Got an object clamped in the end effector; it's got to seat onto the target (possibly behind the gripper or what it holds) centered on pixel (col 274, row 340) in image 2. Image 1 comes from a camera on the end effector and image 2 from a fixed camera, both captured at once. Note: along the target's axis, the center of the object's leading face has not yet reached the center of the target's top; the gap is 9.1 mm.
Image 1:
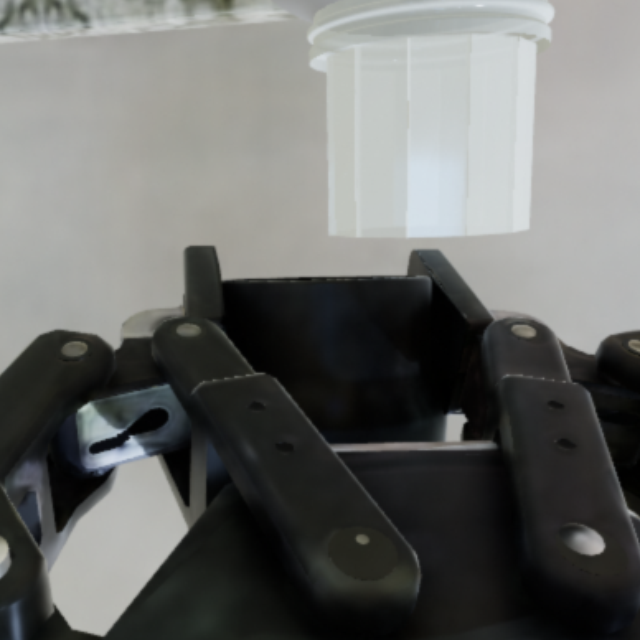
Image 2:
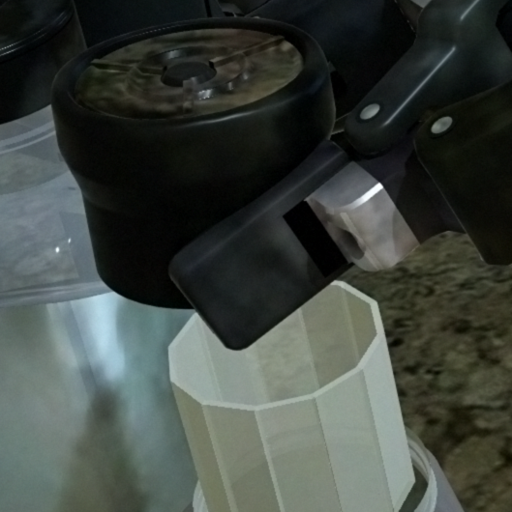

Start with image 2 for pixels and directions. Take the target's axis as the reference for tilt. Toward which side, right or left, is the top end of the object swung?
right

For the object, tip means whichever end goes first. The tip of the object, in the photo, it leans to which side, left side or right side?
left

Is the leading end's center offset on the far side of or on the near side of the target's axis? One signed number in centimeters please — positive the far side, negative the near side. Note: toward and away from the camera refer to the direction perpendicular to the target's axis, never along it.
2.20

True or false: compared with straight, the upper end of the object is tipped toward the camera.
False

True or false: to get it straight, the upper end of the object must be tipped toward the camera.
True
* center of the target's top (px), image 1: [424, 231]
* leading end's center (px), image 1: [318, 277]
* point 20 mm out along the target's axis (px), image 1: [423, 323]
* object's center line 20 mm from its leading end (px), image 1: [319, 370]
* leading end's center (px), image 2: [216, 248]
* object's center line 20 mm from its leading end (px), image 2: [202, 156]
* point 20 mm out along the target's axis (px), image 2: [251, 250]
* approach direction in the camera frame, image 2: [0.20, 0.84, 0.51]
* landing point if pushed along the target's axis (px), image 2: [226, 287]
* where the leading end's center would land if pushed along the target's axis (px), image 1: [317, 235]

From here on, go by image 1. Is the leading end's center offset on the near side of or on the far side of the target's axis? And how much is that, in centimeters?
0.50 cm to the near side

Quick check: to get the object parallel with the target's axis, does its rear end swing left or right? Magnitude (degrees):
1 degree left
